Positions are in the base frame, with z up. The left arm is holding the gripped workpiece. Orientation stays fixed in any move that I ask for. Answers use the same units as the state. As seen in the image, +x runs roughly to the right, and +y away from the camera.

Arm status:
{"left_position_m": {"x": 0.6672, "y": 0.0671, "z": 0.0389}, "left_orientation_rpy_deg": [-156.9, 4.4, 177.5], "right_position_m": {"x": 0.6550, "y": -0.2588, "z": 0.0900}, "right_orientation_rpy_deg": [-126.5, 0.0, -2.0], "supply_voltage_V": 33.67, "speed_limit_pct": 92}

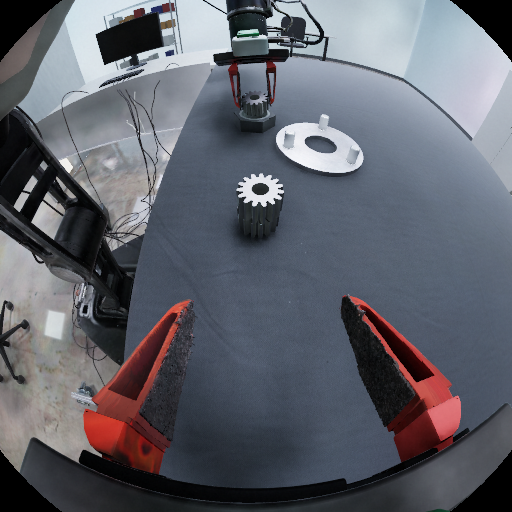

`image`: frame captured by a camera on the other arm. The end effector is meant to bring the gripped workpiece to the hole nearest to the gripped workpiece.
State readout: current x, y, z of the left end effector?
{"x": 0.6672, "y": 0.0671, "z": 0.0389}
